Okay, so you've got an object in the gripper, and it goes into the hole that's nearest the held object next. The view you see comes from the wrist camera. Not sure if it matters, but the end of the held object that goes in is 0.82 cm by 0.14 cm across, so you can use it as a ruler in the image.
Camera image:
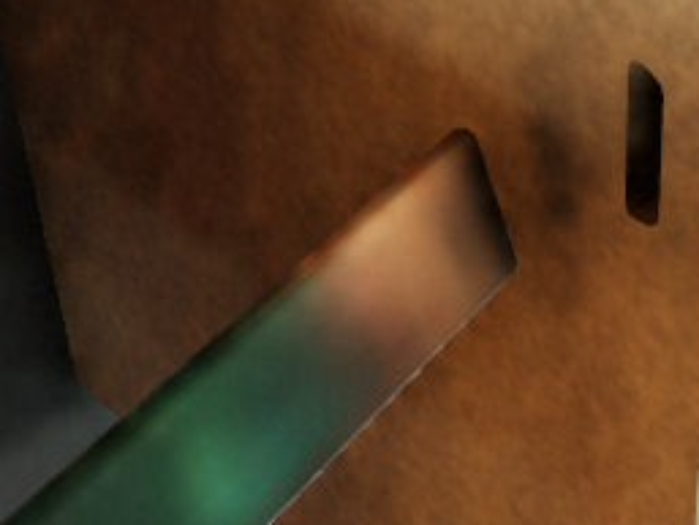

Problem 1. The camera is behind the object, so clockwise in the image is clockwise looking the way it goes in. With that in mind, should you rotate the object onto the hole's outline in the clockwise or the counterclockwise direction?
Rotate it in the clockwise direction.
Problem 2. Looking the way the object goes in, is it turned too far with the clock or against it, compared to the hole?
Against it
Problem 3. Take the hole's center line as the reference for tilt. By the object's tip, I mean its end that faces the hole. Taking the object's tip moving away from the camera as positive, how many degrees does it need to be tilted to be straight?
-12°
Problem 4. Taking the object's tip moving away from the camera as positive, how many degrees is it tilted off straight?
12°
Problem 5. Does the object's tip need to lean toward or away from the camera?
It needs to lean toward the camera.
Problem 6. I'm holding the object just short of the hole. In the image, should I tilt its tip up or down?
Down
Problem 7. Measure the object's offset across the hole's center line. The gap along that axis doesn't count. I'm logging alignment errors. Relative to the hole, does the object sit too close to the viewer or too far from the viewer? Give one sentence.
It sits too far from the viewer.
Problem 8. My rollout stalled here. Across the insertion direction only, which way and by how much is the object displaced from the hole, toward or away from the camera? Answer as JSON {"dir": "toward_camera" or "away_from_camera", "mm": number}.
{"dir": "away_from_camera", "mm": 8.5}
